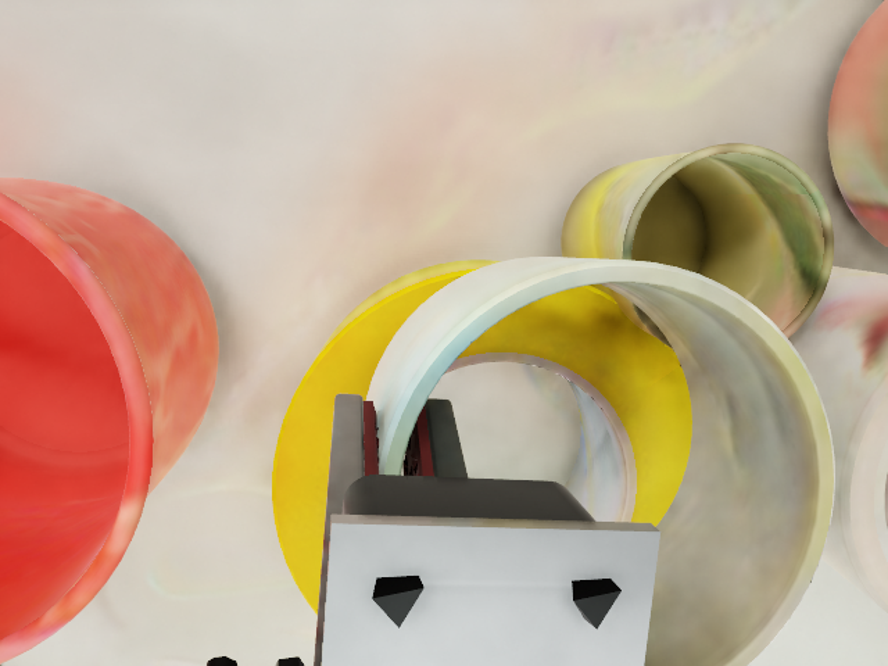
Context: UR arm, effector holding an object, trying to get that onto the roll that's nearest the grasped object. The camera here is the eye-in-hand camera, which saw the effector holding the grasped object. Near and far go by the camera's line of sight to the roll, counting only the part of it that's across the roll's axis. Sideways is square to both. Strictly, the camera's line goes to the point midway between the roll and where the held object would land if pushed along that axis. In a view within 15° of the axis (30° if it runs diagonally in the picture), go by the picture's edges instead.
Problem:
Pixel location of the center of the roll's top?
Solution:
(498, 491)
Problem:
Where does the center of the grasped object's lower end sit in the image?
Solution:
(539, 434)
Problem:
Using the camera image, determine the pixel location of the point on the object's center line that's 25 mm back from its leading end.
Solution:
(569, 461)
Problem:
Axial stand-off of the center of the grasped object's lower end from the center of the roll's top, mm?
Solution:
32.9 mm
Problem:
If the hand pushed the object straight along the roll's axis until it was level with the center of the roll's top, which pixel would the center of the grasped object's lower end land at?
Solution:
(518, 402)
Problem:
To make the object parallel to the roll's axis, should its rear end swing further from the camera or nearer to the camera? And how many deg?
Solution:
1° further
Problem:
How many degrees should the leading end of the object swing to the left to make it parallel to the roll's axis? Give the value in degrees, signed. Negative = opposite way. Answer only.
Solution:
-5
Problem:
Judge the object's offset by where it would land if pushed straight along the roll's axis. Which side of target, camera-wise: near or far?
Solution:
Near.
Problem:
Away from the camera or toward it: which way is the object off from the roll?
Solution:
toward
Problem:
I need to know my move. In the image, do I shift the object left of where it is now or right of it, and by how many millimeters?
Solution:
Left of it, 17.4 mm
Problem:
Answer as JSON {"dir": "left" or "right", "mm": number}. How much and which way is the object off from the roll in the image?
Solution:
{"dir": "right", "mm": 17.4}
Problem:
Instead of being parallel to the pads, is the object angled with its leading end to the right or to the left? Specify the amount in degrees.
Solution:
0°
